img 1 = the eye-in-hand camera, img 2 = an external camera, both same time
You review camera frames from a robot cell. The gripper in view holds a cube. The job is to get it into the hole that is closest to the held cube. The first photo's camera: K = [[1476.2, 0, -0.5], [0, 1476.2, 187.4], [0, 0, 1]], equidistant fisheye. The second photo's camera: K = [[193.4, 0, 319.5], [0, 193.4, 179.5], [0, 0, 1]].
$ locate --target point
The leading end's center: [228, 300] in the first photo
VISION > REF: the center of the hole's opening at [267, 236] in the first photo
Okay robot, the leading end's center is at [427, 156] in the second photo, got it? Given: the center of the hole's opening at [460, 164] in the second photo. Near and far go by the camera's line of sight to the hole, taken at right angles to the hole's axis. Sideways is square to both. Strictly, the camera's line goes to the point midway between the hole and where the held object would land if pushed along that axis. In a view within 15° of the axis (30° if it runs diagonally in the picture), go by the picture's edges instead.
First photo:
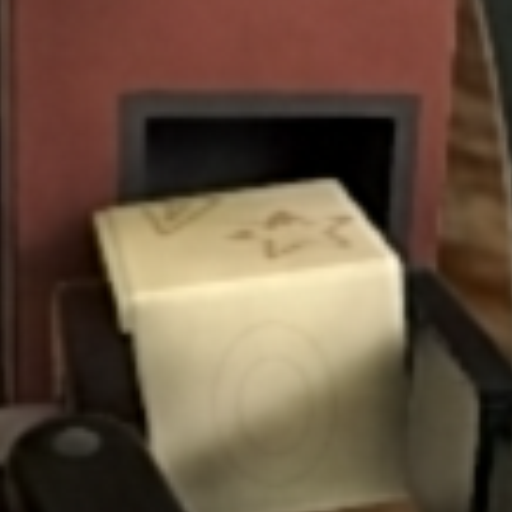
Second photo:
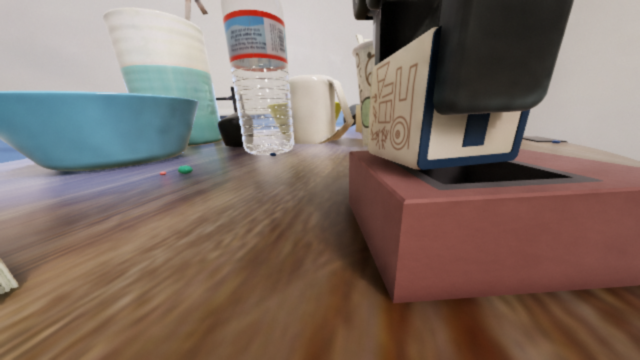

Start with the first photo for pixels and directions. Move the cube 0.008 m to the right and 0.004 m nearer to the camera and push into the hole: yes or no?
No. Twist the cube 8° clockwise, as seen from its tail end. Then make that move, and push it straight in.

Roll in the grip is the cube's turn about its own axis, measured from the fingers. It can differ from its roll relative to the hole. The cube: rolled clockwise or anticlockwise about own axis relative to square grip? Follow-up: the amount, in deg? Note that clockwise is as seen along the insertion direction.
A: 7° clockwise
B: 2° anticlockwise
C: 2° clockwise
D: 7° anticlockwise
D
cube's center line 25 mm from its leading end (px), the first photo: [266, 391]
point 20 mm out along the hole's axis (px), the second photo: [474, 94]
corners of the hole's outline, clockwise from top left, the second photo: [390, 156], [470, 152], [577, 177], [444, 184]
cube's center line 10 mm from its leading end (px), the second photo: [431, 124]
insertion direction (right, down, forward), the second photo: [0.04, 0.95, 0.31]
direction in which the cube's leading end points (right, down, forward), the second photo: [0.05, 0.96, 0.28]
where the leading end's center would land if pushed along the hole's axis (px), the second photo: [426, 162]
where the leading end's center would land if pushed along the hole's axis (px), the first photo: [225, 294]

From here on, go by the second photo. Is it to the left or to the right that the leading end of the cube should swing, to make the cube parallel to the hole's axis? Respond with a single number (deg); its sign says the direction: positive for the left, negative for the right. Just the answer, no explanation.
1
